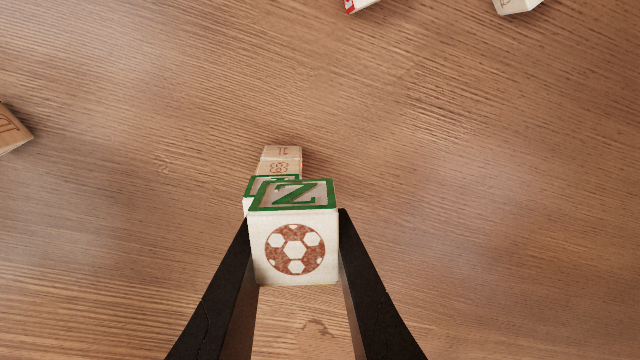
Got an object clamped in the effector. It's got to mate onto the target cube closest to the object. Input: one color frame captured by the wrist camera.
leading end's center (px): [299, 211]
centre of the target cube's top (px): [273, 222]
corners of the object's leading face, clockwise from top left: [262, 180], [333, 177], [334, 239], [269, 241]
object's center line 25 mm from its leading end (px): [295, 242]
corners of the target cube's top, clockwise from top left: [241, 198], [300, 195], [302, 243], [248, 246]
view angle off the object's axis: 26°
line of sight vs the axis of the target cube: 33°
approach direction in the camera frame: [-0.08, -0.41, 0.91]
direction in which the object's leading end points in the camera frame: [-0.01, -0.34, 0.94]
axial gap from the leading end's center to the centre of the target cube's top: 22 mm
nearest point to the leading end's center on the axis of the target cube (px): [270, 248]
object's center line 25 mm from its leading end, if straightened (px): [301, 247]
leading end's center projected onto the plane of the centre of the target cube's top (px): [299, 188]
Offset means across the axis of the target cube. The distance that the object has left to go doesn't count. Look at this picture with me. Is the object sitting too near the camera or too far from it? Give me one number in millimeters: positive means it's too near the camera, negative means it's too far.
+20 mm
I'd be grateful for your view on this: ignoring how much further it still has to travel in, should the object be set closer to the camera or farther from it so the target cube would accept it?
farther
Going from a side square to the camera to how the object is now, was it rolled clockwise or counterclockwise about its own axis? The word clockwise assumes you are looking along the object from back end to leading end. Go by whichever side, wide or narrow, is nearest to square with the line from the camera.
counterclockwise
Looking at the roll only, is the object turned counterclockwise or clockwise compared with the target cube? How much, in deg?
counterclockwise, 1°
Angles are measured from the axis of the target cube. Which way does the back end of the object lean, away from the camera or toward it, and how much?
Toward the camera, 4 degrees.
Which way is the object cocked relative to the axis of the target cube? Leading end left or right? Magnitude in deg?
right, 4°
